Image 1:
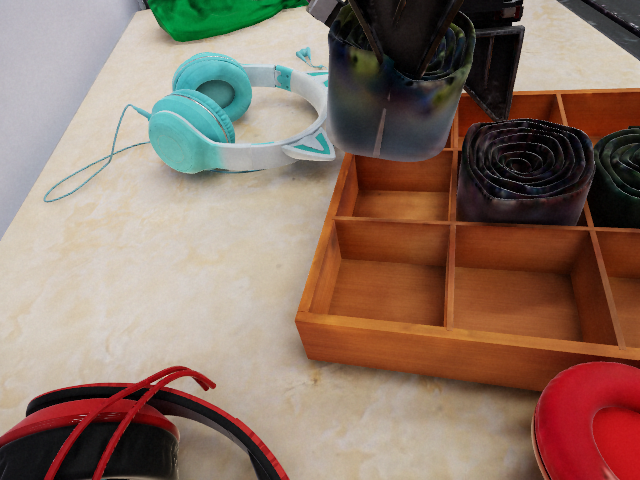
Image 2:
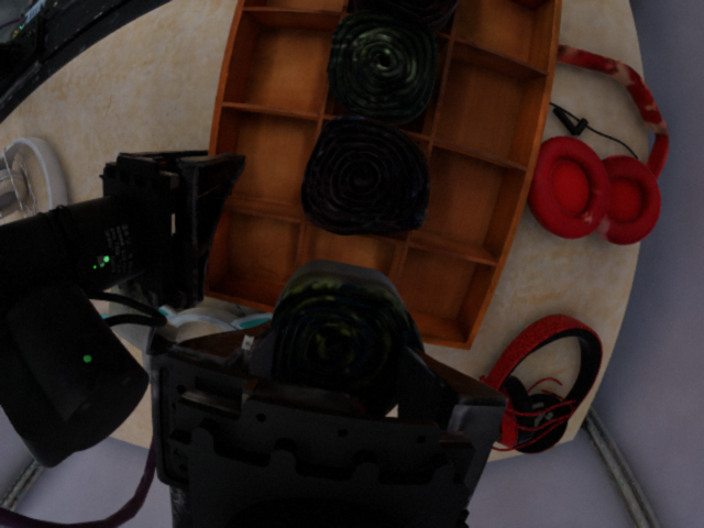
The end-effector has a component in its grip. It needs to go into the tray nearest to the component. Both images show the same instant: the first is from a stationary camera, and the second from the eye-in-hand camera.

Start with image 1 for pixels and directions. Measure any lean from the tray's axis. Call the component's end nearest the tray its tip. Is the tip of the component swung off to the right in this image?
No.
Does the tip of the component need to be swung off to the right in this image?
Yes.
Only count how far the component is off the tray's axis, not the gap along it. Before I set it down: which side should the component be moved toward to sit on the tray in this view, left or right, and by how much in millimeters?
Right, 4.9 millimeters
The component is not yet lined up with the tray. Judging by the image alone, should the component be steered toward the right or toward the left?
Toward the right
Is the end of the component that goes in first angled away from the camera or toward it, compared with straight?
away
